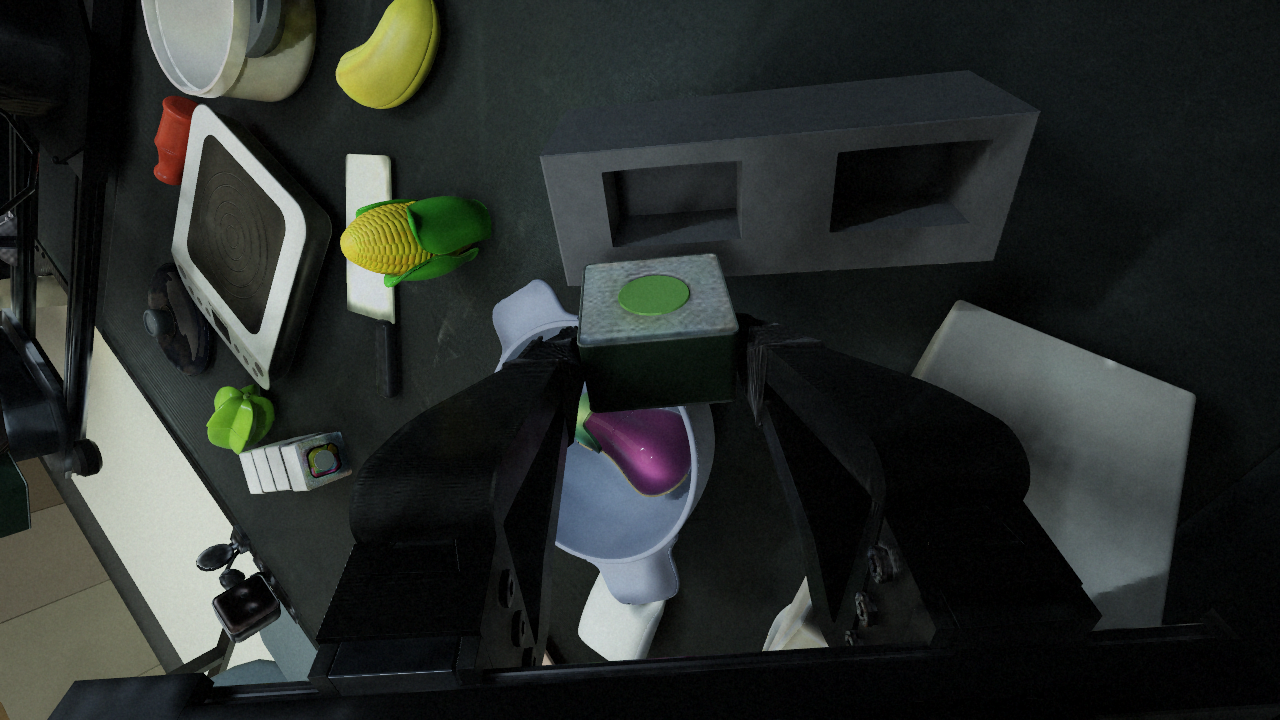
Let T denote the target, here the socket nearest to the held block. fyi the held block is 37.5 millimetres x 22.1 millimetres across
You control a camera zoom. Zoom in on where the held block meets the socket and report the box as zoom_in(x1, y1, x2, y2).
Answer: zoom_in(500, 140, 810, 450)
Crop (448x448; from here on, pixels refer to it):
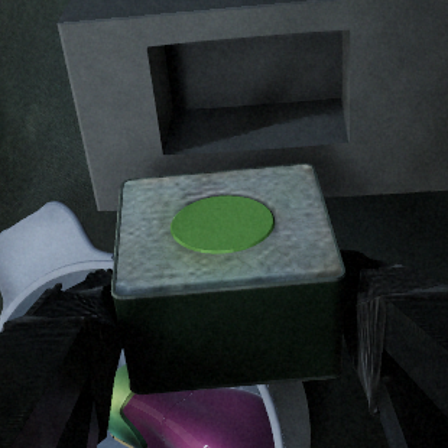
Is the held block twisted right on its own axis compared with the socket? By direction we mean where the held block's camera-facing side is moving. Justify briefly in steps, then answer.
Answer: Across its leading end, its midline runs from [128, 225] to [312, 209]
Matched to the socket, that would run from [129, 227] to [312, 207]
So it's rolled about 2° right
Answer: yes
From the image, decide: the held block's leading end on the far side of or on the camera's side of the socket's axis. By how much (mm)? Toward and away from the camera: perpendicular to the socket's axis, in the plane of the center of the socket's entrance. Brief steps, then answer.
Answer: Leading end at [220, 217], socket at [251, 96]
Gap along the axis ≈ 16.8 mm
Pushed straight in, it lands at [224, 177]
Its miss has a component of 82.4 px away from the camera
Scale that way ≈ 4.38 px/mm
Offset = 82.4 / 4.38 = 18.8 mm
Answer: 18.8 mm to the far side
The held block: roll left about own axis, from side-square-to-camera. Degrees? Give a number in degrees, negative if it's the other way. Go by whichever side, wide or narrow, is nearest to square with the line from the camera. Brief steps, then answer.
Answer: Across its leading end, its midline runs from [128, 225] to [312, 209]
Square to the camera, that would run from [129, 227] to [312, 207]
So it's rolled about 1° right
Answer: -1
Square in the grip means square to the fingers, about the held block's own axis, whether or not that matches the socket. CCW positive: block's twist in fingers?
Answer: +3°
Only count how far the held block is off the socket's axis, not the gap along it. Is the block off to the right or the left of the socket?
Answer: It's off to the left.
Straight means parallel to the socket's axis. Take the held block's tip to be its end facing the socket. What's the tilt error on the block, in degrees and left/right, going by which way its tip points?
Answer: 6° left
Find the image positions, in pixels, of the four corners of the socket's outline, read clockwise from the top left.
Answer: [146, 45], [350, 28], [349, 143], [163, 156]
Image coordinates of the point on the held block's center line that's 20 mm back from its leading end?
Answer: [226, 275]
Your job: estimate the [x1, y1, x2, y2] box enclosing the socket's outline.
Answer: [146, 28, 350, 156]
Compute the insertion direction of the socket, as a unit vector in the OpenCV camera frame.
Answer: [0.07, -0.62, 0.78]
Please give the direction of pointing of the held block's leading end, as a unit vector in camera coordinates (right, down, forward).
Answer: [-0.04, -0.63, 0.78]
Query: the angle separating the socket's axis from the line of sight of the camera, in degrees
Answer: 23
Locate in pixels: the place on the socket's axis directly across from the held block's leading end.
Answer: [249, 132]
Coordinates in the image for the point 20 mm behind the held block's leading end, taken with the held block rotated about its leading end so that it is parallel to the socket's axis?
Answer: [215, 275]
